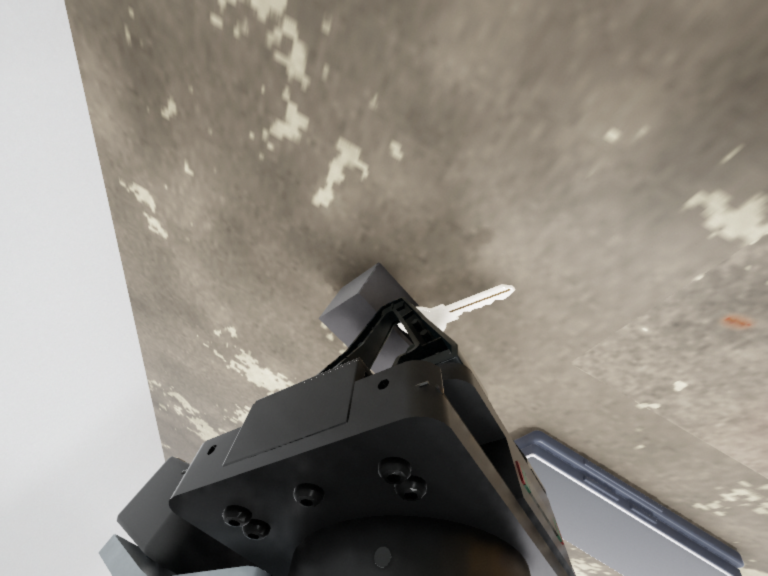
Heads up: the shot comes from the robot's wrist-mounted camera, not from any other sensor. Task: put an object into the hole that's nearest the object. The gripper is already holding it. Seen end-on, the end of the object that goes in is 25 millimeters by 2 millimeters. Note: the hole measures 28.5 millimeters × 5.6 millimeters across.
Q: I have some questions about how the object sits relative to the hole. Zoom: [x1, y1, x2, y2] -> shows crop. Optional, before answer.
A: [360, 230, 620, 490]
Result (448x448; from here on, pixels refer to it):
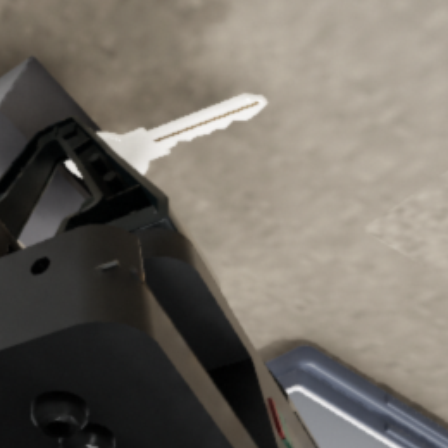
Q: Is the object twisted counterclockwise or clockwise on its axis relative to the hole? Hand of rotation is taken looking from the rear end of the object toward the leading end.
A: Counterclockwise
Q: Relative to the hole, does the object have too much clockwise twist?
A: No.
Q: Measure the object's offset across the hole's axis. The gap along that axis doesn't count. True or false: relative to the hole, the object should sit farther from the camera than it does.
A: True
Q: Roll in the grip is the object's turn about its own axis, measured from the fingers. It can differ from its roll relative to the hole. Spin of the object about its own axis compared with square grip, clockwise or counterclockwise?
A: Counterclockwise
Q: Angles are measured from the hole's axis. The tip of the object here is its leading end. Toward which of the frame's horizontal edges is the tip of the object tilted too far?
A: Toward the top edge
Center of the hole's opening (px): (76, 172)
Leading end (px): (73, 171)
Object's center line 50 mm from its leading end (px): (220, 115)
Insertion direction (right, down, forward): [-0.67, 0.41, 0.62]
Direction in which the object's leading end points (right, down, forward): [-0.69, 0.36, 0.63]
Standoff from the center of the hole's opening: 5 mm
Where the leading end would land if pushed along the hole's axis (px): (63, 176)
